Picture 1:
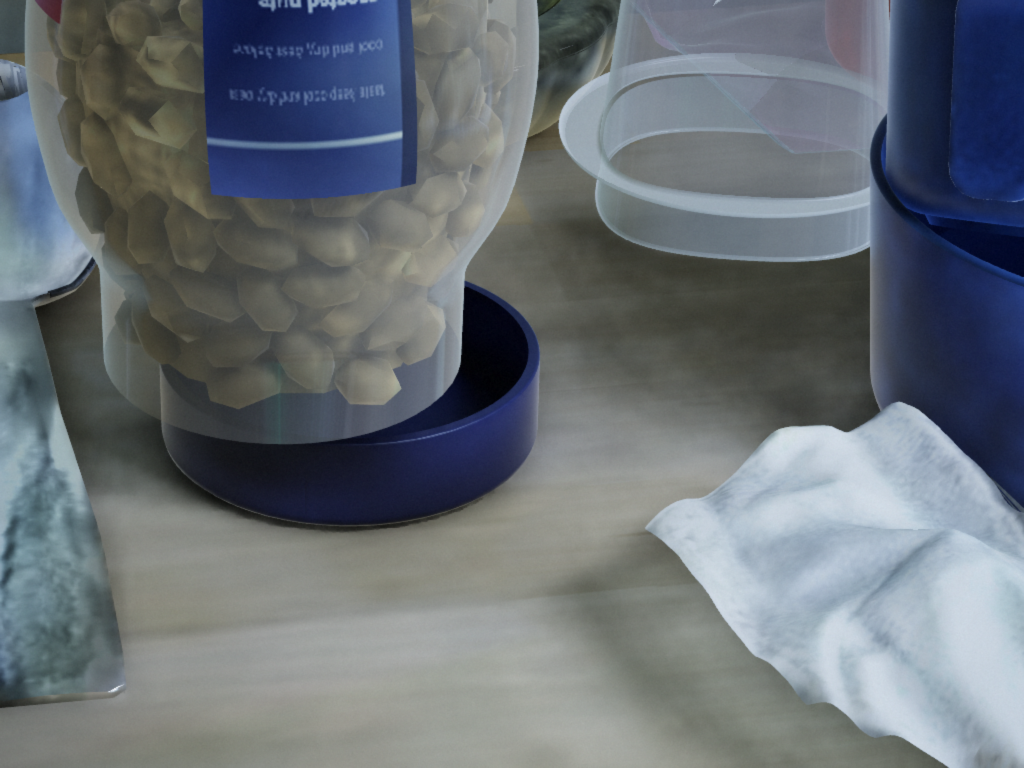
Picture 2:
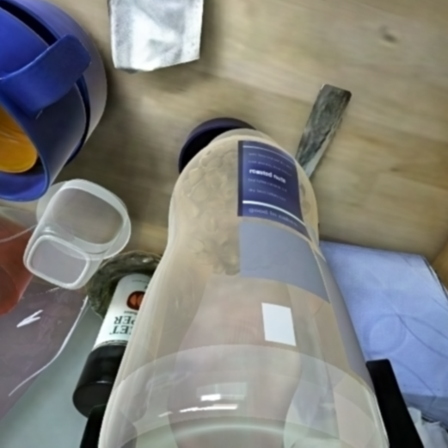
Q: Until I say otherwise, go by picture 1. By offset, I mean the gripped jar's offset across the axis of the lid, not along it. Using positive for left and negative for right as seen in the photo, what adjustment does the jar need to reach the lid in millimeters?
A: -12 mm

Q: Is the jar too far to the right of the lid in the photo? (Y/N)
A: N

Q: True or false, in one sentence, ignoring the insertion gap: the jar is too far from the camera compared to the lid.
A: False, it is not too far from the camera.

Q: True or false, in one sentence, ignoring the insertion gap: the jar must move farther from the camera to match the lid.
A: True, it must move farther from the camera.

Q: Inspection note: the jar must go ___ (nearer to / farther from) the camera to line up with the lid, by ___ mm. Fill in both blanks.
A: Farther from, 6 mm
